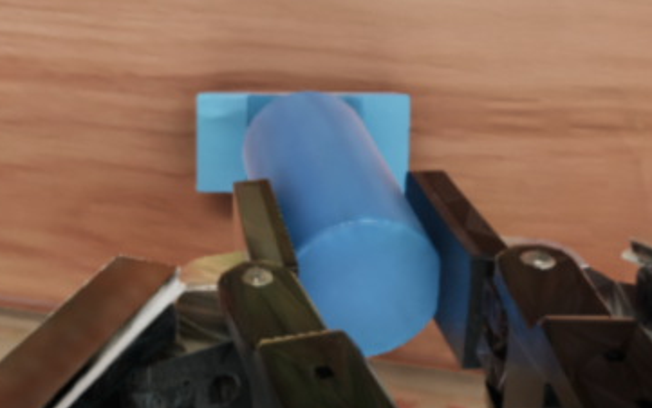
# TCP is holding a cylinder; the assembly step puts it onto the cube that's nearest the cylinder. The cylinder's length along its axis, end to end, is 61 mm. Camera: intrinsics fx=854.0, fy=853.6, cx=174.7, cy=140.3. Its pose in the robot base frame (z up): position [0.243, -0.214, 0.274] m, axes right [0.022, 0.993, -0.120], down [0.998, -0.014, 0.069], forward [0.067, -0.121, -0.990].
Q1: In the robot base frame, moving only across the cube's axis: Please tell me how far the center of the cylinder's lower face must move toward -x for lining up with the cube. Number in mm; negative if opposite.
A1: -3
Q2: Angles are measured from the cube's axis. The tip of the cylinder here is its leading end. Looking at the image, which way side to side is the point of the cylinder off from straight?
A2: Left
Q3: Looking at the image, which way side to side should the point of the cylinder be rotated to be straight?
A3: Right
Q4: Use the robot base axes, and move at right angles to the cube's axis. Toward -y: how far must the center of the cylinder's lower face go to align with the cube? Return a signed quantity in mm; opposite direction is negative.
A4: 0
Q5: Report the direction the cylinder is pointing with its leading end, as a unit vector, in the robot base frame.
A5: [-0.35, -0.13, -0.93]
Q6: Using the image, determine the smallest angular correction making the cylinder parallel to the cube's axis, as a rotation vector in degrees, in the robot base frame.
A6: [8, -21, 0]
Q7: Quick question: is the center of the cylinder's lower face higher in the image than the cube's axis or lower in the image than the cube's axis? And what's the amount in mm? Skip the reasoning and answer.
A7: higher, 3 mm
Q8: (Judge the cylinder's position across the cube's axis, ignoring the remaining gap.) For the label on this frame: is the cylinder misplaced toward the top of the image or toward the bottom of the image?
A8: Top
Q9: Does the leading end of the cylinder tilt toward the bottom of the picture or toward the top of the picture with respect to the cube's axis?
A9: up
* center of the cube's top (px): [303, 155]
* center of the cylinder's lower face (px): [303, 147]
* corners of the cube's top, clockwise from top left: [246, 93], [365, 96], [361, 217], [243, 213]
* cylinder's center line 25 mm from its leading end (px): [322, 196]
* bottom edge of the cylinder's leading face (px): [299, 201]
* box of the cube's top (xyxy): [243, 93, 365, 217]
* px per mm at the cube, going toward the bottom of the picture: 4.0
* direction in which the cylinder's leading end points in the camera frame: [-0.03, -0.41, 0.91]
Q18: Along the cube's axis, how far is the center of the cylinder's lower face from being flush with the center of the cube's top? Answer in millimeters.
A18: Unclear when looking along the axis: probably 0 to 17 mm. A look from the side would help.
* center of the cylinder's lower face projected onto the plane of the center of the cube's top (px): [302, 145]
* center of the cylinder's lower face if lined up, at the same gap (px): [304, 158]
